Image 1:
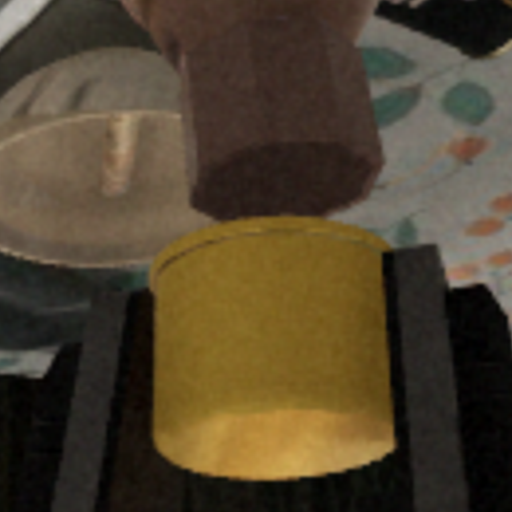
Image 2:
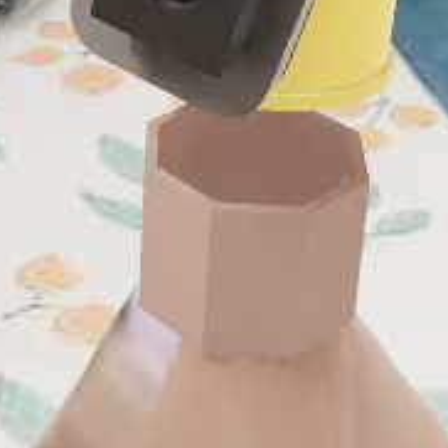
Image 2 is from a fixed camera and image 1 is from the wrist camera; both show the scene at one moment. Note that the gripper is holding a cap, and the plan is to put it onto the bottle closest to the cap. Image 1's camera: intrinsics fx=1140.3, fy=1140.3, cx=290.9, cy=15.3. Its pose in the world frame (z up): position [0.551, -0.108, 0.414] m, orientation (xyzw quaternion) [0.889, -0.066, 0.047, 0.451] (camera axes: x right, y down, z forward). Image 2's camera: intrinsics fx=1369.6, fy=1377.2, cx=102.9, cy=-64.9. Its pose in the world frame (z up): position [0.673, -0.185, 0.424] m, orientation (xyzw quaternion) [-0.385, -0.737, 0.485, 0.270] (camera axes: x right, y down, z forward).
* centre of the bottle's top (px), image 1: (287, 185)
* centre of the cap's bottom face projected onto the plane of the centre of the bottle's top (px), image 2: (243, 128)
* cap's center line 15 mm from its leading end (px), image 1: (278, 386)
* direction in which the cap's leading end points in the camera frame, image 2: [-0.09, 0.95, 0.31]

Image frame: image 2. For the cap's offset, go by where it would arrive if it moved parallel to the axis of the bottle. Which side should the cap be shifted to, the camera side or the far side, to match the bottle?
The camera side, 4.5 mm.

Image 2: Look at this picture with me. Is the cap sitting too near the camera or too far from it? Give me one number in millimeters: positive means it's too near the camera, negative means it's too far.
-4.5 mm

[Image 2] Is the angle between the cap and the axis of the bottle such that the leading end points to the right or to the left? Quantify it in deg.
3 deg left
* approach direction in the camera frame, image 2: [-0.02, 0.92, 0.38]
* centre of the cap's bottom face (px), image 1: (274, 272)
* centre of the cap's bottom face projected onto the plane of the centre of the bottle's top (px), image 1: (264, 201)
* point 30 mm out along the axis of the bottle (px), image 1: (322, 409)
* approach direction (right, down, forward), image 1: [-0.14, -0.80, 0.59]

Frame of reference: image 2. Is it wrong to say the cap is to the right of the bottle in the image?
Yes

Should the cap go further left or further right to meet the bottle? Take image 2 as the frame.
right
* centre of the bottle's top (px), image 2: (254, 149)

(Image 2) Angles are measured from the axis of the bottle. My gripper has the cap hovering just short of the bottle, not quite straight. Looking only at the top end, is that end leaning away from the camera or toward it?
Away from the camera.

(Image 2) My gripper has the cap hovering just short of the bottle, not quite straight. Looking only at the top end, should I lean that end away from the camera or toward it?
Toward the camera.
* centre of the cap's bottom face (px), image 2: (249, 48)

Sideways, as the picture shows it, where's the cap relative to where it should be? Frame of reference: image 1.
Too far left
